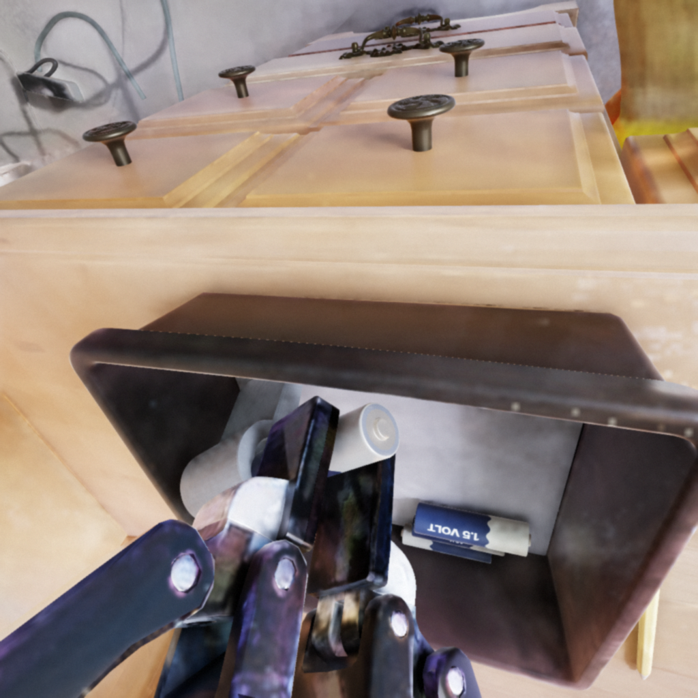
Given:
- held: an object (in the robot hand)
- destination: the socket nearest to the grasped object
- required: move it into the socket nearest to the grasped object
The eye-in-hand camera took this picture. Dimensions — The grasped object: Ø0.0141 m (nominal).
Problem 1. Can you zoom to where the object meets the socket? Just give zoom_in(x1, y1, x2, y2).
zoom_in(240, 410, 440, 610)
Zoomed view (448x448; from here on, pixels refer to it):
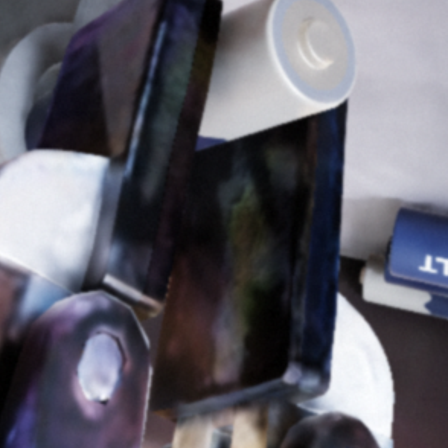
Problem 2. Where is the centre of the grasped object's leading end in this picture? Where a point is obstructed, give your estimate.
(66, 138)
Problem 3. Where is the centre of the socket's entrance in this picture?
(78, 111)
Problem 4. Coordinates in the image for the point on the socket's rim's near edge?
(36, 129)
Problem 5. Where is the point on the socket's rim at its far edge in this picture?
(116, 95)
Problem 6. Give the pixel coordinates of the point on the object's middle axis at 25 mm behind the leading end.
(177, 96)
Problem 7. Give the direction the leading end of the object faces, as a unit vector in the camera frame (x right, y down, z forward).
[-0.67, 0.38, 0.64]
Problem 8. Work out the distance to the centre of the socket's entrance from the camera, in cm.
15.4 cm
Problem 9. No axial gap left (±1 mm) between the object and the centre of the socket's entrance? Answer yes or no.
yes
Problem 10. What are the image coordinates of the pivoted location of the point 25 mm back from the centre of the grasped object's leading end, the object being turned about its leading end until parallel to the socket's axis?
(175, 91)
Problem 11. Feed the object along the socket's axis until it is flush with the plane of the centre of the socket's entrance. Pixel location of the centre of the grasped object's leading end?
(62, 139)
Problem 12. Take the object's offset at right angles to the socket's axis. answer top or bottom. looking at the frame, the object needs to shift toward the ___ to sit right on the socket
top
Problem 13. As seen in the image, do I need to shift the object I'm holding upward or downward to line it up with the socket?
upward
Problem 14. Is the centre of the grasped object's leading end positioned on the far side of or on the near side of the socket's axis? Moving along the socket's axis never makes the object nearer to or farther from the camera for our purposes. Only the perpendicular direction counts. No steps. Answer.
near side
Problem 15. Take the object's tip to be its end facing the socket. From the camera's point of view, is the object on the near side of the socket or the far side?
The near side.
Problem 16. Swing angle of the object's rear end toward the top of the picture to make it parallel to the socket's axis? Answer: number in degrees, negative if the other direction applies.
1
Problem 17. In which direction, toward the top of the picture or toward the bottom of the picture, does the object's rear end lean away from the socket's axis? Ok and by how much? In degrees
1° down
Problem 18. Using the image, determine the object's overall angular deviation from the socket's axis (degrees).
1
